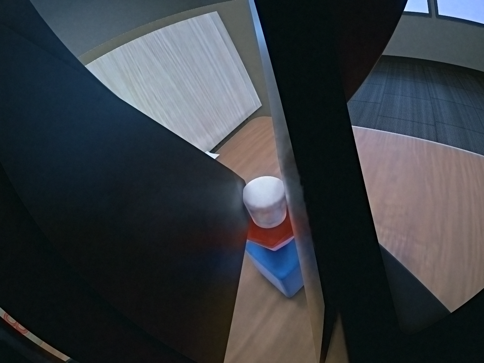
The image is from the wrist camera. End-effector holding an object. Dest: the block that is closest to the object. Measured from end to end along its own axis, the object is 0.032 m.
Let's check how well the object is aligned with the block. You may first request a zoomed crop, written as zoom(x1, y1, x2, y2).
zoom(210, 170, 370, 330)
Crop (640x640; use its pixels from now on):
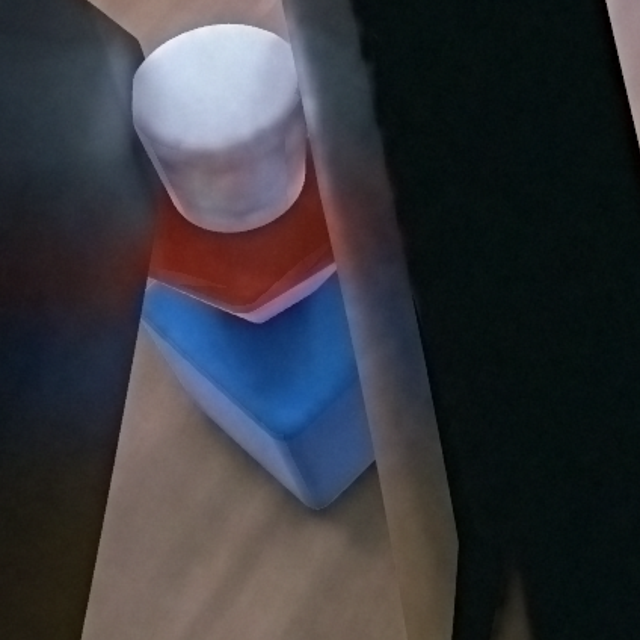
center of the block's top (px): (291, 280)
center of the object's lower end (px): (258, 269)
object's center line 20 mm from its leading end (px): (233, 163)
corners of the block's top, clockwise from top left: (126, 299), (295, 146), (464, 253), (283, 443)
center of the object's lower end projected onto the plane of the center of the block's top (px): (260, 274)
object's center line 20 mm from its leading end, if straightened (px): (219, 167)

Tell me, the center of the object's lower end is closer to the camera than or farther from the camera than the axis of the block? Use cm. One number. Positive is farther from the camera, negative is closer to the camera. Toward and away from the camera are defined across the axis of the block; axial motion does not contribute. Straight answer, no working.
0.24

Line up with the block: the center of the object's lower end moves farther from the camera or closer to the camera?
closer

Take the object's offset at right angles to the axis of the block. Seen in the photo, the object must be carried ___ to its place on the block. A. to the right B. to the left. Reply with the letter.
A

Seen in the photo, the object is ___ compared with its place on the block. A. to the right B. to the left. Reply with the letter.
B

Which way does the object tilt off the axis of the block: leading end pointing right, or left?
left
